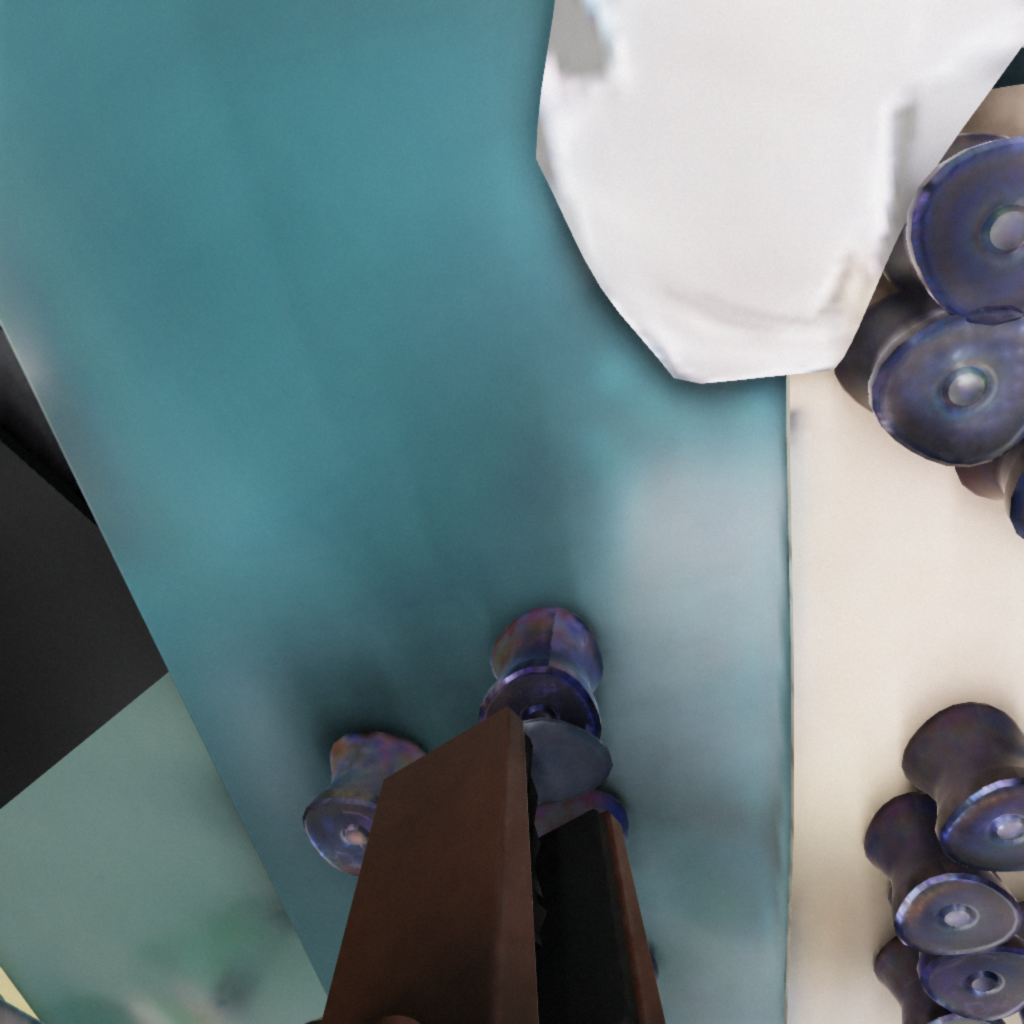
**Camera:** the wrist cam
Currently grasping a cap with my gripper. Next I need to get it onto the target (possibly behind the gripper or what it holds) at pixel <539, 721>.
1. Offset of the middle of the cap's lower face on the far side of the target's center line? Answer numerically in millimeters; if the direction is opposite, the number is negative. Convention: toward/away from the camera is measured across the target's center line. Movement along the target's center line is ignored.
-0.4
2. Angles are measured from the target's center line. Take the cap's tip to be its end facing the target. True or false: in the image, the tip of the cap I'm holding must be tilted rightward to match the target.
True
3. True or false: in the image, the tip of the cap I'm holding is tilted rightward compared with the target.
False
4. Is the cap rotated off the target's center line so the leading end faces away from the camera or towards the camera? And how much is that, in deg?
3.0° towards
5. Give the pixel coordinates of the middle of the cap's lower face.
[551, 759]
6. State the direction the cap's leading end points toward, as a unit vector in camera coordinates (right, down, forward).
[0.03, -0.49, 0.87]
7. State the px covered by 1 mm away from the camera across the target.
4.2
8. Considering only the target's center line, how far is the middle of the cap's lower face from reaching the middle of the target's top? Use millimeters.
9.8 mm
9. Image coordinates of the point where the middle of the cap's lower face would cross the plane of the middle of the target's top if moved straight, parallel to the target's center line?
[555, 721]
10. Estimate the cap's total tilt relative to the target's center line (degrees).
5.8
